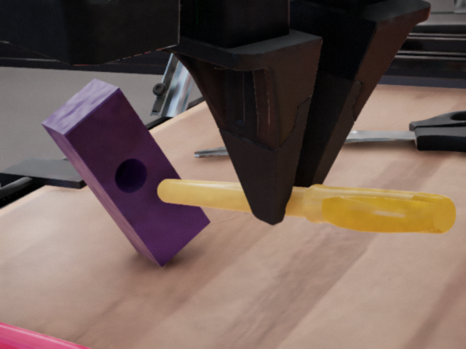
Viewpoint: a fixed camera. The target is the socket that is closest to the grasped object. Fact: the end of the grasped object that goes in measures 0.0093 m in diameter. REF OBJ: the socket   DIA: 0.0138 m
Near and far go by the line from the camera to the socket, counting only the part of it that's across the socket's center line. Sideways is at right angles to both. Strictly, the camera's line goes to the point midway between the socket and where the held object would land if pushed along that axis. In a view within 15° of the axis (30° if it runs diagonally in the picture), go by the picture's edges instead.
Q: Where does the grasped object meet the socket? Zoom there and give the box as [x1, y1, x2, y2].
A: [100, 120, 230, 250]
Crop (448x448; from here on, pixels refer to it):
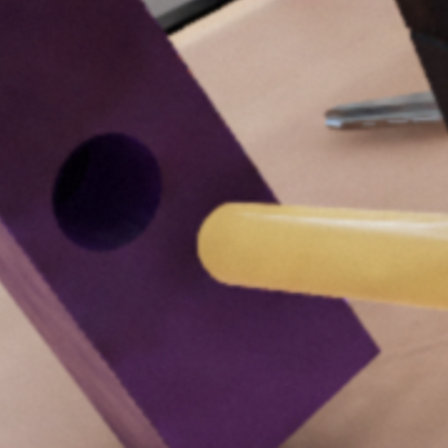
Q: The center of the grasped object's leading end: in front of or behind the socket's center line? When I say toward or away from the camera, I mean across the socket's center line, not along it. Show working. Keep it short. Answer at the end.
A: Leading end at (225, 242), socket at (107, 192)
Gap along the axis ≈ 16.5 mm
Pushed straight in, it lands at (156, 207)
Its miss has a component of 50.0 px away from the viewer
Scale that way ≈ 7.57 px/mm
Offset = 50.0 / 7.57 = 6.6 mm
So: Behind
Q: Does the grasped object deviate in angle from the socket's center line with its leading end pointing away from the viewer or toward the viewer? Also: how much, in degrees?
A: 1 degree toward
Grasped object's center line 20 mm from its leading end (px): (335, 252)
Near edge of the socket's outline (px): (60, 167)
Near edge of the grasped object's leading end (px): (195, 226)
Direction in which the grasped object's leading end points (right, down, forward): [-0.63, -0.04, 0.78]
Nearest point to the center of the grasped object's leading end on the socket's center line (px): (176, 228)
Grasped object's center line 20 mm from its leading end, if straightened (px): (316, 289)
